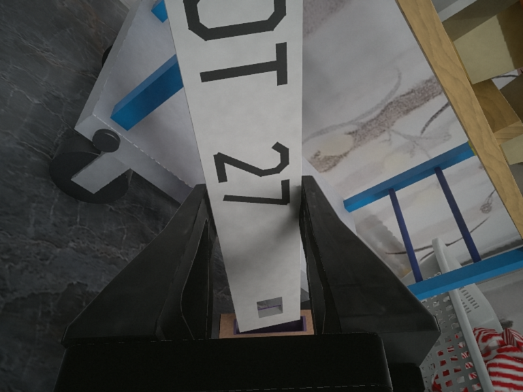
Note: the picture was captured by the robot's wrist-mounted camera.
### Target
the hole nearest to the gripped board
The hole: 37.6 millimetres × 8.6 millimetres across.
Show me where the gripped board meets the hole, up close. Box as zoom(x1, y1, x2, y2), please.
zoom(150, 150, 360, 360)
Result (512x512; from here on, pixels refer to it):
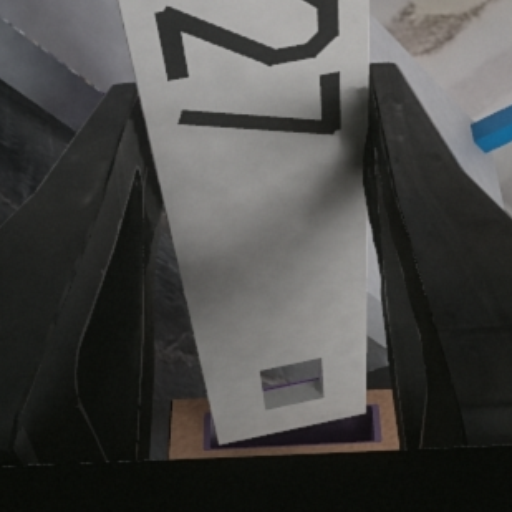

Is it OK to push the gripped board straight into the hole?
No. Roll the gripped board 10° clockwise, as seen from its rear end. Then push it straight in.

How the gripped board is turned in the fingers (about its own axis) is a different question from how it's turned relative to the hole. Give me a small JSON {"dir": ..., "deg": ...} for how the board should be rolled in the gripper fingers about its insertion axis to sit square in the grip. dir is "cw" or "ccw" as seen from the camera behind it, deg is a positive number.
{"dir": "cw", "deg": 10}

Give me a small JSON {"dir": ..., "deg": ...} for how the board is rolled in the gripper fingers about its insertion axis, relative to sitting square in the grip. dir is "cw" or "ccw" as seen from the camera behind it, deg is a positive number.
{"dir": "ccw", "deg": 10}

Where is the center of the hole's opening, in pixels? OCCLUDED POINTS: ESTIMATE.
(291, 427)

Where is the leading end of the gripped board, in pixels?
(290, 419)

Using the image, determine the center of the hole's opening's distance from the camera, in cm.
24.0 cm

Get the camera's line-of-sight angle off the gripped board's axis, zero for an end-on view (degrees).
27°

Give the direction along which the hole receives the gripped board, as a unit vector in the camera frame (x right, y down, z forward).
[0.08, 0.67, 0.73]

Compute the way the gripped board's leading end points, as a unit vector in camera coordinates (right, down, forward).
[0.06, 0.69, 0.72]

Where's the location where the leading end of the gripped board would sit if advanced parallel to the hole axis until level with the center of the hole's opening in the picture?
(291, 427)

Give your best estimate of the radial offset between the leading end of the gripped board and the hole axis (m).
0.0002 m
